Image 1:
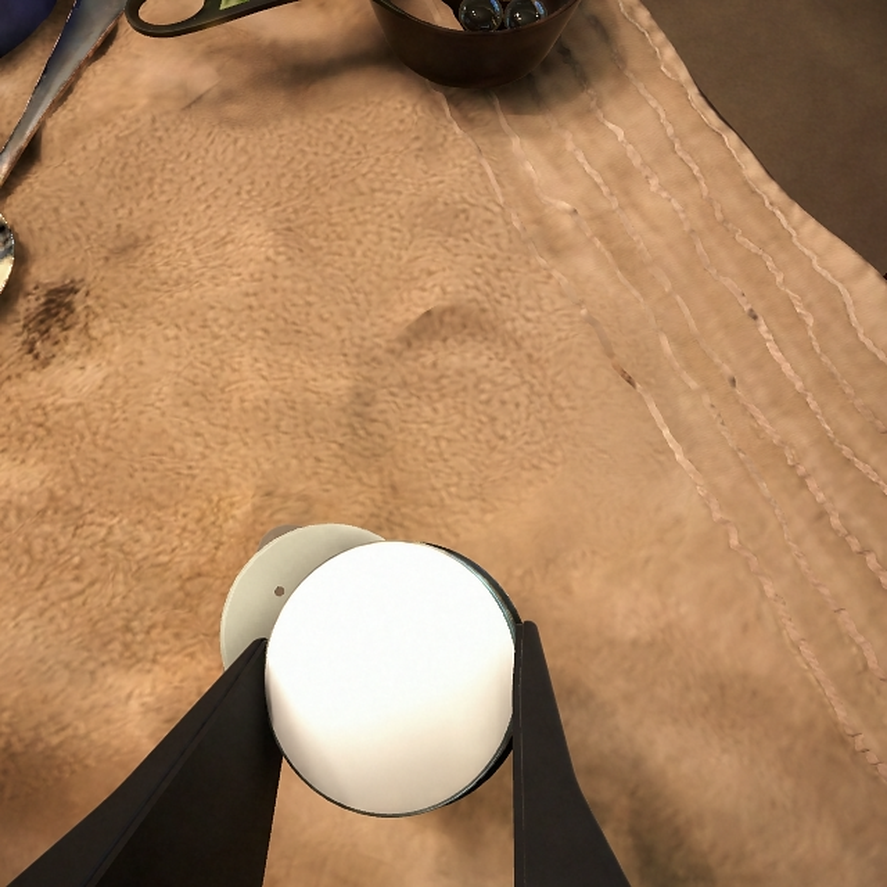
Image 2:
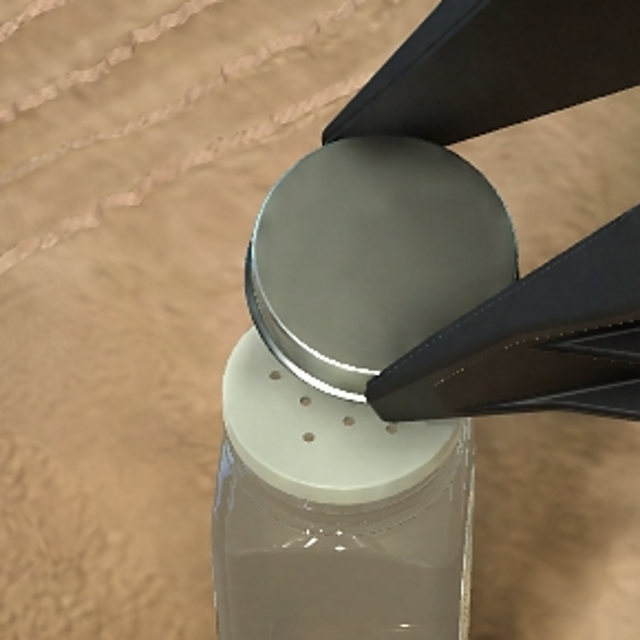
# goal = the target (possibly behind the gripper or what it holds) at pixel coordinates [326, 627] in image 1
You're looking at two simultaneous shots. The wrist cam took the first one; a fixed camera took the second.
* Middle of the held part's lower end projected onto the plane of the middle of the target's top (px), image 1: [402, 671]
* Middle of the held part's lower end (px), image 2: [382, 278]
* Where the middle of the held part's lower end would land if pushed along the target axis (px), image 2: [382, 311]
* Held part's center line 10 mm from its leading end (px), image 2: [385, 252]
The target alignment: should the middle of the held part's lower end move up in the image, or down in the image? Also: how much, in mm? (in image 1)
7.7 mm up
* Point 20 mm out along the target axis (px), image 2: [341, 311]
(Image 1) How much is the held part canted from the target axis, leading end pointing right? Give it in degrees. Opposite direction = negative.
13
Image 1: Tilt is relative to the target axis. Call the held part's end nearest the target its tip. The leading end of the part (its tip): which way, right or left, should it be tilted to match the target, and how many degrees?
Left, 13°
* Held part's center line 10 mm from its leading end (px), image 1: [388, 672]
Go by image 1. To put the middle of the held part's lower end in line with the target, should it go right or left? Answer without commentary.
Left
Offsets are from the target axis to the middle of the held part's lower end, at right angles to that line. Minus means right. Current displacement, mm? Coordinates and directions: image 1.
-13.8 mm
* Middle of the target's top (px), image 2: [343, 386]
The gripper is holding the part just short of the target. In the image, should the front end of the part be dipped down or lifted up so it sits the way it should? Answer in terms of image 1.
down
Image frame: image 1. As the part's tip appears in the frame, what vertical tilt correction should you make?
Tip tilted down
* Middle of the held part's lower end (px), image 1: [402, 671]
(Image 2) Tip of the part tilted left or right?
Left
